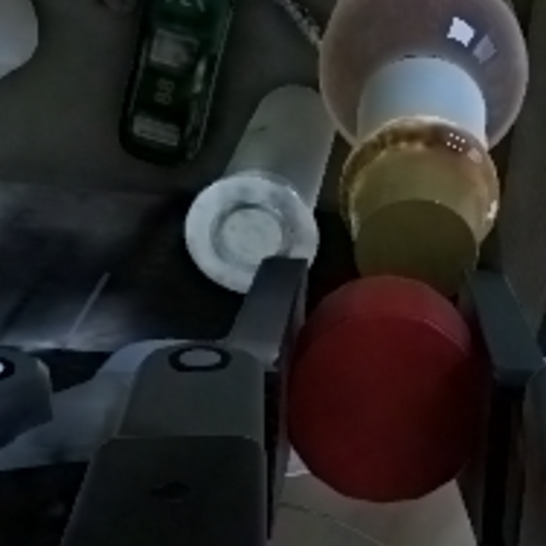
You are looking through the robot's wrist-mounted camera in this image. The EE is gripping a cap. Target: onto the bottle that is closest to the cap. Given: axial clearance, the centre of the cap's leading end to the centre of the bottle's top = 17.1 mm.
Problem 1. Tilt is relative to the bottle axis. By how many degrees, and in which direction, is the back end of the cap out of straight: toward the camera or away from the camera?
13°, toward the camera
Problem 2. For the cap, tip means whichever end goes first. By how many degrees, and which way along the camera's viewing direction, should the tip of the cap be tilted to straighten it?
13° toward the camera
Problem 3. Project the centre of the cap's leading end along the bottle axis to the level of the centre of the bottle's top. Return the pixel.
(391, 291)
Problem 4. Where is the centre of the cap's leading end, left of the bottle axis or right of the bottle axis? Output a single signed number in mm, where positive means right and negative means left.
-3
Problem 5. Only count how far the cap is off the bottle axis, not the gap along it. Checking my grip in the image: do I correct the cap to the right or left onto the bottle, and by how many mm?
Right, 3 mm
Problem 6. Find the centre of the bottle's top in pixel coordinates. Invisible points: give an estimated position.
(415, 253)
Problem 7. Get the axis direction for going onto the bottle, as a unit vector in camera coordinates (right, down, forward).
[0.03, -0.41, 0.91]
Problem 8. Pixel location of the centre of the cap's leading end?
(385, 360)
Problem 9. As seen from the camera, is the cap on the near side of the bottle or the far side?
far
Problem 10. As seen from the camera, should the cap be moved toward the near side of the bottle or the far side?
near
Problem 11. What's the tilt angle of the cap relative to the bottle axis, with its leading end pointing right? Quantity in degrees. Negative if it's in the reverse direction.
-3
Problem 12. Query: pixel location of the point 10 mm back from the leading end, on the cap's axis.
(385, 393)
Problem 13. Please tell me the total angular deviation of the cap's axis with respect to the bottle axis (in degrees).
13
